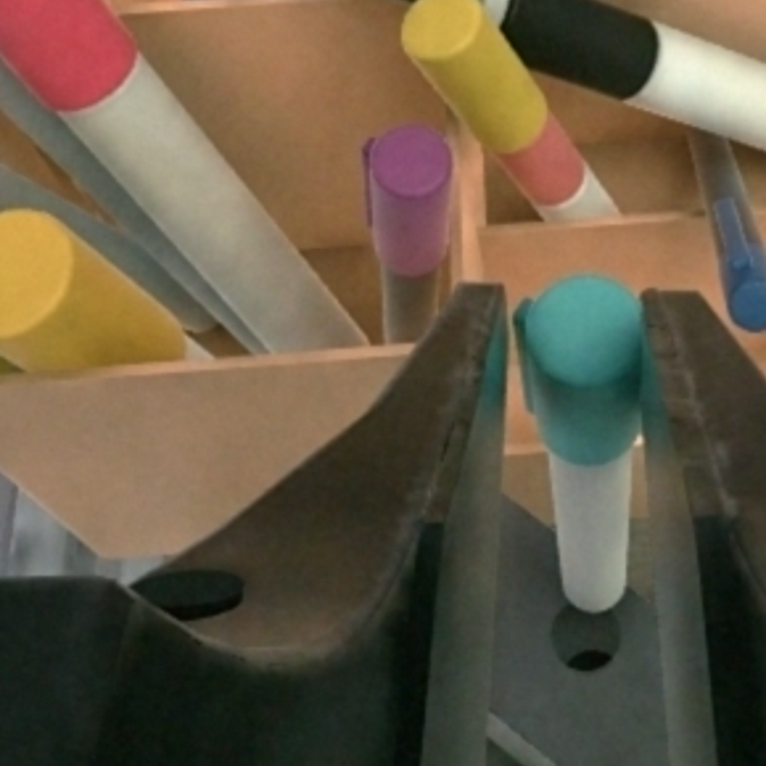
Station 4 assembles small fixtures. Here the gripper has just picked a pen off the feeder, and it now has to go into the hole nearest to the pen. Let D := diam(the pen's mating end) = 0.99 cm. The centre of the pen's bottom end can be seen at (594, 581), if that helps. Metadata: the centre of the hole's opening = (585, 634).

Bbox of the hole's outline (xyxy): [550, 599, 621, 671]
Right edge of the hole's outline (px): (621, 634)
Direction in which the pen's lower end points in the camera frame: [0.00, 0.44, 0.90]
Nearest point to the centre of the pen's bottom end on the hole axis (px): (585, 631)
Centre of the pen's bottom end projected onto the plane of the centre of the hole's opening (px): (594, 585)
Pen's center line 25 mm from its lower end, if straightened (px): (589, 537)

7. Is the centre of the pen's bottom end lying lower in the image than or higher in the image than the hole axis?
Higher

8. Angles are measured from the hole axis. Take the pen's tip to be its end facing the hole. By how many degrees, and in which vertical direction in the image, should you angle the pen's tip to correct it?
1.5° down

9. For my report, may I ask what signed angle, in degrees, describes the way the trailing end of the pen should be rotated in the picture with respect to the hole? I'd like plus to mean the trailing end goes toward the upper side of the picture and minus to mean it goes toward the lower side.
+1.5°
